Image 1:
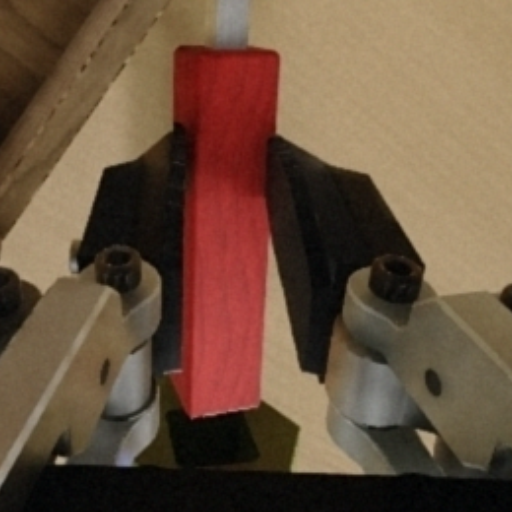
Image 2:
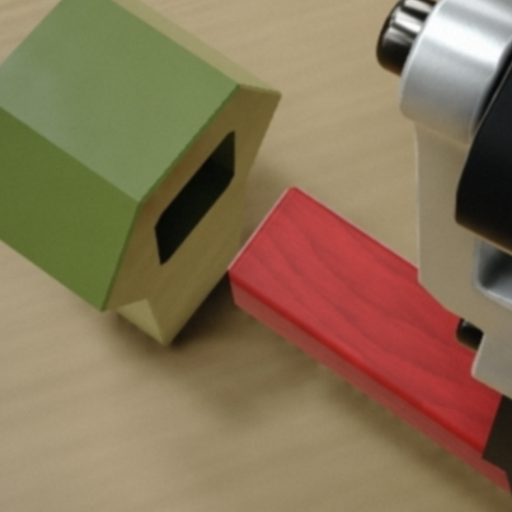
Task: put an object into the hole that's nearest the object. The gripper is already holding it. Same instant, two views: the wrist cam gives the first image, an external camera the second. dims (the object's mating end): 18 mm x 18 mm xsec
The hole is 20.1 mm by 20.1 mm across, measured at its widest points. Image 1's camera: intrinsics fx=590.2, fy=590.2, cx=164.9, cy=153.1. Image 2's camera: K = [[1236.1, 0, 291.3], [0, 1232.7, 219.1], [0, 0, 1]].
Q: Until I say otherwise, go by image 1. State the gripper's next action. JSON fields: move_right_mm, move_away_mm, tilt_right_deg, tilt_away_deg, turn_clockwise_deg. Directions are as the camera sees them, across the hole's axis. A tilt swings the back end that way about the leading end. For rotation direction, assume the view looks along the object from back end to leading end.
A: {"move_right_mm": -0.1, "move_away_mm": 0.1, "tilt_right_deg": 1, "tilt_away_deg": -1, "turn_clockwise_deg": 6}

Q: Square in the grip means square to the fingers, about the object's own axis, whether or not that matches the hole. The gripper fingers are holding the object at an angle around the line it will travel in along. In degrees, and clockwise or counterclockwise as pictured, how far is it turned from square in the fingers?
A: 17.3 degrees, counterclockwise

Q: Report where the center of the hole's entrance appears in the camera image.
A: [210, 434]

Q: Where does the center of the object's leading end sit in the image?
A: [212, 392]

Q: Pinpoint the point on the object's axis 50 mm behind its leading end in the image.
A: [220, 194]

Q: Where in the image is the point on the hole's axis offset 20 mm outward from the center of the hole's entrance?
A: [214, 363]

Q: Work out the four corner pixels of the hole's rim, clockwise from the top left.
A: [164, 410], [238, 403], [262, 460], [177, 469]

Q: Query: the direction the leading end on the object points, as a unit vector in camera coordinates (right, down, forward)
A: [-0.01, 0.97, 0.25]

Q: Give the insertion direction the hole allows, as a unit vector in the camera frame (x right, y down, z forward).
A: [-0.02, 0.97, 0.26]

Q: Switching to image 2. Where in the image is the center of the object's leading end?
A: [258, 241]

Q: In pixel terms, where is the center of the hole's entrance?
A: [196, 199]

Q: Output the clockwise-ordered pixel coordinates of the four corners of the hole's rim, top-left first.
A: [234, 125], [234, 178], [161, 269], [153, 223]

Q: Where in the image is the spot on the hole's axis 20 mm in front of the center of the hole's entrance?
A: [300, 270]

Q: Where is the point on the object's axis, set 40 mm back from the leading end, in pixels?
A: [474, 388]

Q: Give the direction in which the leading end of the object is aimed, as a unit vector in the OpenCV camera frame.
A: [-0.82, -0.55, 0.17]

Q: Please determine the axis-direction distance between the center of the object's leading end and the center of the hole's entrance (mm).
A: 12.1 mm

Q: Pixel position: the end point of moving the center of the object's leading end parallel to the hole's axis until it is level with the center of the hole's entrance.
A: [196, 199]

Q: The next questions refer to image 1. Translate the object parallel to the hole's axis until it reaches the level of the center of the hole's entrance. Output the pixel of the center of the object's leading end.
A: [210, 434]

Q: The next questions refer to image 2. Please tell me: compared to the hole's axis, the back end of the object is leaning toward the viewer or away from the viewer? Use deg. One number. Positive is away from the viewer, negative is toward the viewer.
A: 1.1
